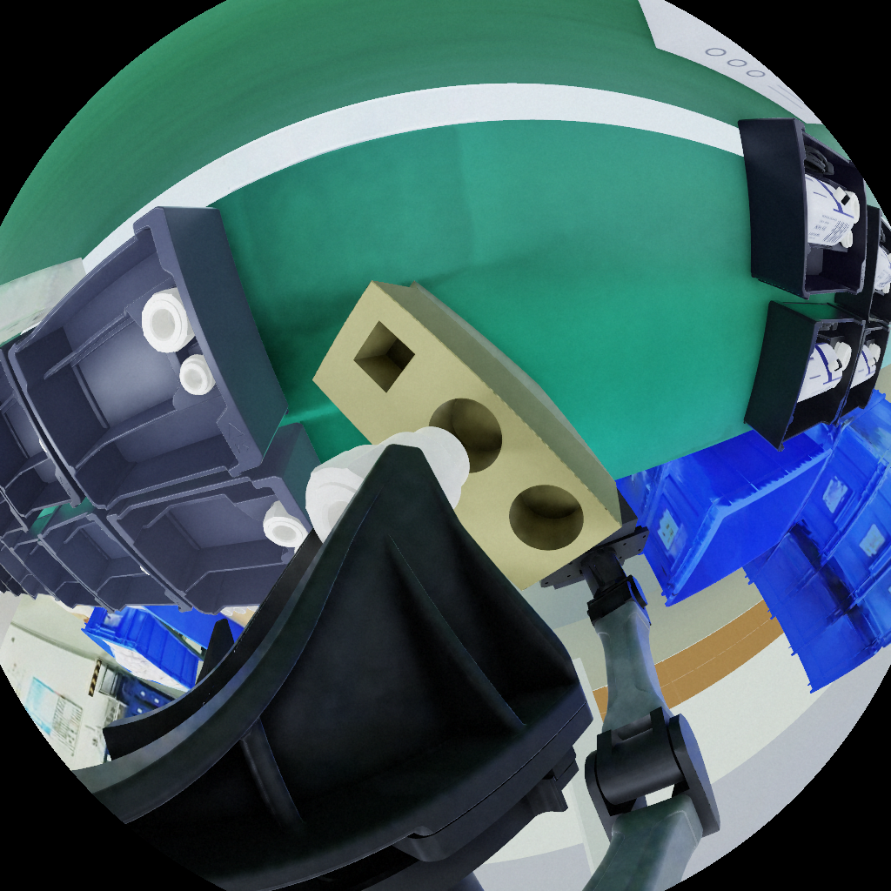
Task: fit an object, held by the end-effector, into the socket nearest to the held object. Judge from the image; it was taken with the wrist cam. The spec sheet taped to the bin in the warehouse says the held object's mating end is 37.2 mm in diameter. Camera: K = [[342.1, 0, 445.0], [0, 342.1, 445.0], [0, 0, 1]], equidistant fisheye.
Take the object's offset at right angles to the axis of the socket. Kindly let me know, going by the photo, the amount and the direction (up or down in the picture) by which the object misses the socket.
Down, 1.7 mm

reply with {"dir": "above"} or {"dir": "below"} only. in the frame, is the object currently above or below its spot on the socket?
{"dir": "below"}

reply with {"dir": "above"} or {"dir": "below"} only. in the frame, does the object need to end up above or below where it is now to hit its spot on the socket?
{"dir": "above"}

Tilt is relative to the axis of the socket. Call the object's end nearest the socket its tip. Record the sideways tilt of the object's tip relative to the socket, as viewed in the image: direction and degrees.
Right, 4.5°

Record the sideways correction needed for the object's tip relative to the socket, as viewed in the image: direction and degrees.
Left, 4.5°

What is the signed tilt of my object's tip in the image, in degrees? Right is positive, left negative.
4.5°

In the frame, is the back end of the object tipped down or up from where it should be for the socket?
down

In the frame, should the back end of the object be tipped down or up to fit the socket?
up

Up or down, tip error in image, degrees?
Up 4.5°

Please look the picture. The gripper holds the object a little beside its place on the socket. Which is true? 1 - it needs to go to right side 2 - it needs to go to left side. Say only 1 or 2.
1

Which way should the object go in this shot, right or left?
It should go right.

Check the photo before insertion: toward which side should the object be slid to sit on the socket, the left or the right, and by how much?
The right, 1.8 mm
